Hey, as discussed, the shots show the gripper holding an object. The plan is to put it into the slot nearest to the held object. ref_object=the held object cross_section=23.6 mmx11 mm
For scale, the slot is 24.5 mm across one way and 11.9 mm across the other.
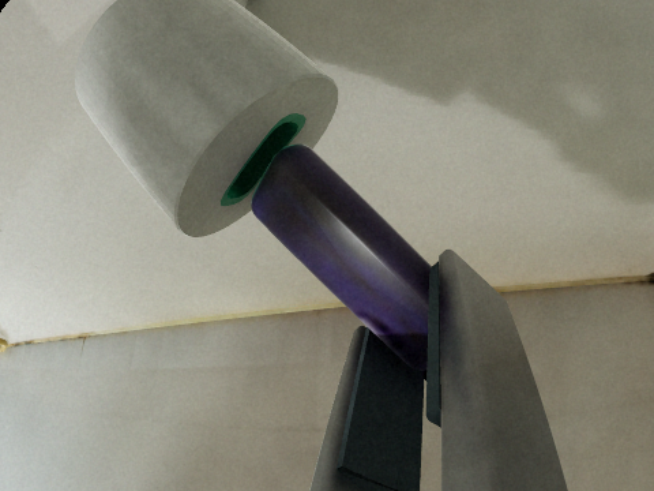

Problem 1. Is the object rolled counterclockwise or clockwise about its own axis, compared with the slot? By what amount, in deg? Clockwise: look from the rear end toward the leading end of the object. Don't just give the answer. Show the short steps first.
Across its leading end, its midline runs from (255, 198) to (287, 141)
Matched to the slot, that would run from (248, 201) to (294, 140)
So it's rolled about 18° counterclockwise
Answer: counterclockwise, 18 degrees
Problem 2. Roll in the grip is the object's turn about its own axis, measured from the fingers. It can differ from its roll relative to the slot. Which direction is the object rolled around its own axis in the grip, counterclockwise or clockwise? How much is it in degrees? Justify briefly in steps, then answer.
Across its leading end, its midline runs from (255, 198) to (287, 141)
Square in the fingers, that would run from (251, 200) to (291, 140)
So it's rolled about 10° counterclockwise
Answer: counterclockwise, 10 degrees
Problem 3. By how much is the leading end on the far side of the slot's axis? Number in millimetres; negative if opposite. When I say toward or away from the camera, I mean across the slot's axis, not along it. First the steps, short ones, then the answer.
Leading end at (269, 171), slot at (261, 161)
Gap along the axis ≈ 2.2 mm
Pushed straight in, it lands at (264, 166)
Its miss has a component of 5.4 px away from the camera
Scale that way ≈ 1.44 px/mm
Offset = 5.4 / 1.44 = 3.8 mm
Answer: +3.8
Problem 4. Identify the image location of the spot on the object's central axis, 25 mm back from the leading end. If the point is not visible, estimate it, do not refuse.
(337, 238)
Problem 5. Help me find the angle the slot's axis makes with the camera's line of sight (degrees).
67 degrees
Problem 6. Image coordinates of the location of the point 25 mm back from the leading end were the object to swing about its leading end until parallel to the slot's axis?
(337, 239)
